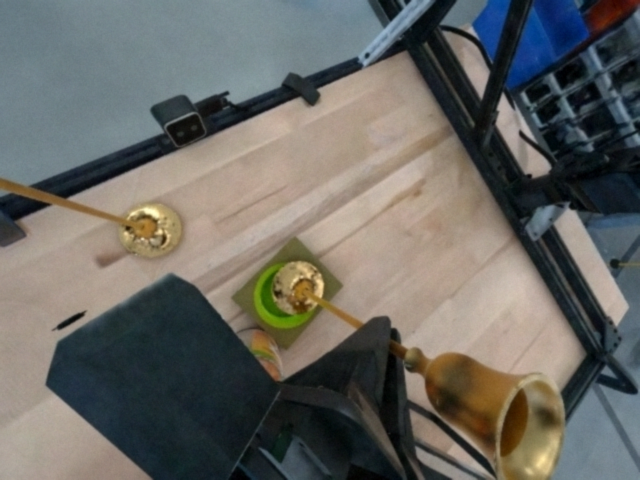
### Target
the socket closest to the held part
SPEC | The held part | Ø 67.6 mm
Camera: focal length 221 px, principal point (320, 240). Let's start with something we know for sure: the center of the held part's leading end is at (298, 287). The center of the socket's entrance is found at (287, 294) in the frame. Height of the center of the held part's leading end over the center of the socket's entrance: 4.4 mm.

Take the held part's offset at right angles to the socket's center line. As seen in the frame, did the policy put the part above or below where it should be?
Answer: Above
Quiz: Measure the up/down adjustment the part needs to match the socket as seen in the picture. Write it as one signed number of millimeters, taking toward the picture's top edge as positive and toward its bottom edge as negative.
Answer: -10 mm
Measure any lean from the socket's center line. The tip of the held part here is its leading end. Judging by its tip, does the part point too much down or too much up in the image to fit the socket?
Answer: up
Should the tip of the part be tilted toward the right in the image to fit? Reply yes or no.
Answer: yes
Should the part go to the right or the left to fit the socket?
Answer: It should go to the left.
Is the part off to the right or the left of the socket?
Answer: It's off to the right.
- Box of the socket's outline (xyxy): [260, 267, 313, 322]
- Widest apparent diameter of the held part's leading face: 54 px
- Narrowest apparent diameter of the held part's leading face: 50 px
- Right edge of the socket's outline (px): (313, 293)
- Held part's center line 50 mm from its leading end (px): (310, 295)
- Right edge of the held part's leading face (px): (322, 286)
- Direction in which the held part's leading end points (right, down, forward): [-0.36, 0.03, 0.93]
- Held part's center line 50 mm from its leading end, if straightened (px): (305, 292)
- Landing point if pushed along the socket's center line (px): (297, 287)
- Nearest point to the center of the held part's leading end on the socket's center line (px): (288, 295)
